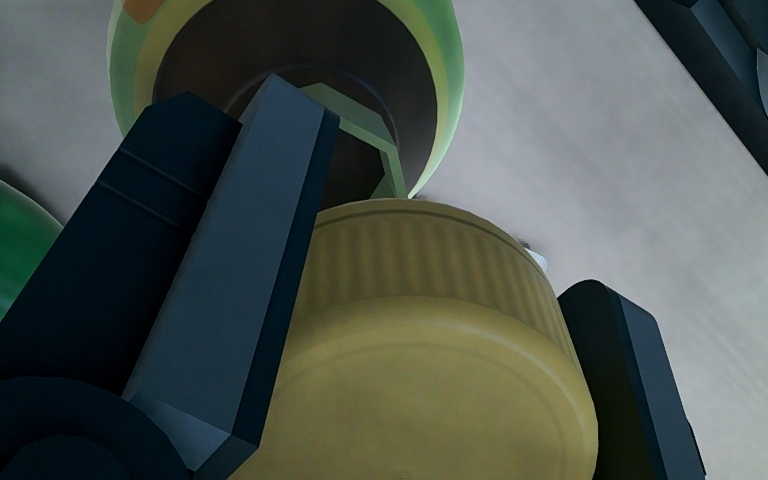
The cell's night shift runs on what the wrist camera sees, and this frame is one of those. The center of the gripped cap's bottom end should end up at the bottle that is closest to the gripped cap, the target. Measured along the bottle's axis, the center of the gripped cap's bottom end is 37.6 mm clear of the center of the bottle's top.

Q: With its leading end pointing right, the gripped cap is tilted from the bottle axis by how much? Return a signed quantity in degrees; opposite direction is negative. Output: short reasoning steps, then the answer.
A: Leading end at (388, 347)
10 mm back along its center line: (396, 420)
If it were straight, that would be at (410, 419)
The difference has a component of 13.4 px left
At about 12.23 px/mm, that's 13.4 / 12.23 = 1.1 mm
Its back end leans asin(1.1 / 10) = 6° that way, so its leading end points right
So: 6

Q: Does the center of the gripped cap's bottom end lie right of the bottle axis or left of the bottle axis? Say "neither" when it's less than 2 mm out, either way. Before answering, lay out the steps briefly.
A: Leading end at (388, 347), bottle at (318, 204)
Gap along the axis ≈ 37.6 mm
Pushed straight on, it lands at (340, 184)
Its miss has a component of 26.3 px right
Scale that way ≈ 7.35 px/mm
Offset = 26.3 / 7.35 = 3.6 mm
So: right

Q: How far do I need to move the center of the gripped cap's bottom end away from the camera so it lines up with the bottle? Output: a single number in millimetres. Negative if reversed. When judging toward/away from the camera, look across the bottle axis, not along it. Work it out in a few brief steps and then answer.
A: Leading end at (388, 347), bottle at (318, 204)
Gap along the axis ≈ 37.6 mm
Pushed straight on, it lands at (340, 184)
Its miss has a component of 14.4 px towards the camera
Scale that way ≈ 6.65 px/mm
Offset = 14.4 / 6.65 = 2.2 mm
So: 2.2
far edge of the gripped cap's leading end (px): (418, 469)
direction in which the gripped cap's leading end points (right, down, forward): [-0.06, -0.47, 0.88]
